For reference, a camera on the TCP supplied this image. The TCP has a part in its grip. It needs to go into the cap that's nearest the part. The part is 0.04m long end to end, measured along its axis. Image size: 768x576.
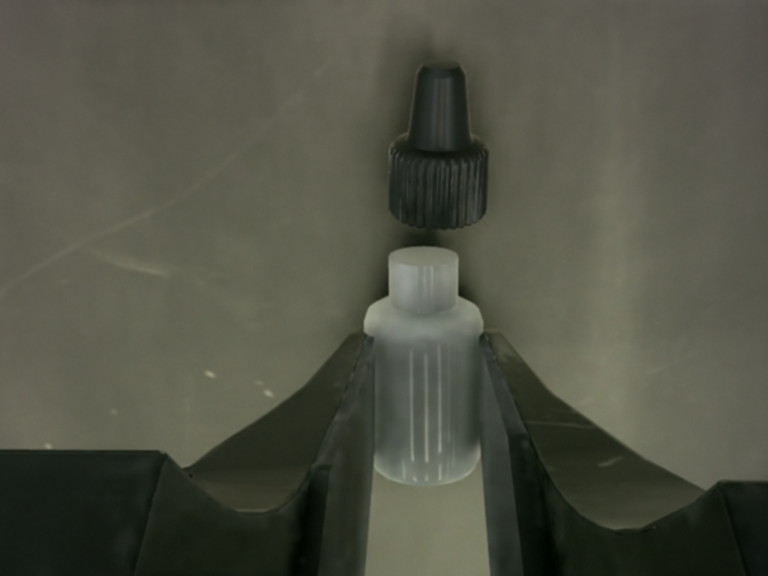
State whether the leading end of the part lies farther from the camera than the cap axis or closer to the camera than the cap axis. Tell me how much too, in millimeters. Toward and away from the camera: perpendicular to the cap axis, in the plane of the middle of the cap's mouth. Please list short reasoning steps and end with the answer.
Leading end at [423, 256], cap at [437, 210]
Gap along the axis ≈ 10.0 mm
Pushed straight in, it lands at [424, 203]
Its miss has a component of 7.4 px farther from the camera
Scale that way ≈ 2.61 px/mm
Offset = 7.4 / 2.61 = 2.8 mm
Answer: Farther, 2.8 mm
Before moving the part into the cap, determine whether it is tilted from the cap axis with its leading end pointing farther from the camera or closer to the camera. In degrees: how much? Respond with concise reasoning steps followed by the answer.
Leading end at [423, 256]
30 mm back along its center line: [423, 413]
If it were straight, that would be at [420, 395]
The difference has a component of 20.8 px closer to the camera
At about 3.4 px/mm, that's 20.8 / 3.4 = 6.1 mm
Its tail end leans asin(6.1 / 30) = 12° that way, so its leading end points farther from the camera
Answer: Farther, 12°
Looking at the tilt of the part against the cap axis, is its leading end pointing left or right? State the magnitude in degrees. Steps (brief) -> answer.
Leading end at [423, 256]
30 mm back along its center line: [423, 413]
If it were straight, that would be at [420, 395]
The difference has a component of 3.9 px right
At about 5.37 px/mm, that's 3.9 / 5.37 = 0.7 mm
Its tail end leans asin(0.7 / 30) = 1° that way, so its leading end points left
Answer: Left, 1°
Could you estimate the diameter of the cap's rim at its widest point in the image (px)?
79 px
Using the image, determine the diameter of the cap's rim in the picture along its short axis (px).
34 px
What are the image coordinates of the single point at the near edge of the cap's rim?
[437, 228]
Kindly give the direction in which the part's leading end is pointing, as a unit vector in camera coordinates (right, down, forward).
[-0.01, -0.95, -0.32]
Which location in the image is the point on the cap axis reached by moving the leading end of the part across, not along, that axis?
[435, 264]
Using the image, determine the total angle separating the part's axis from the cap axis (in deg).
12°
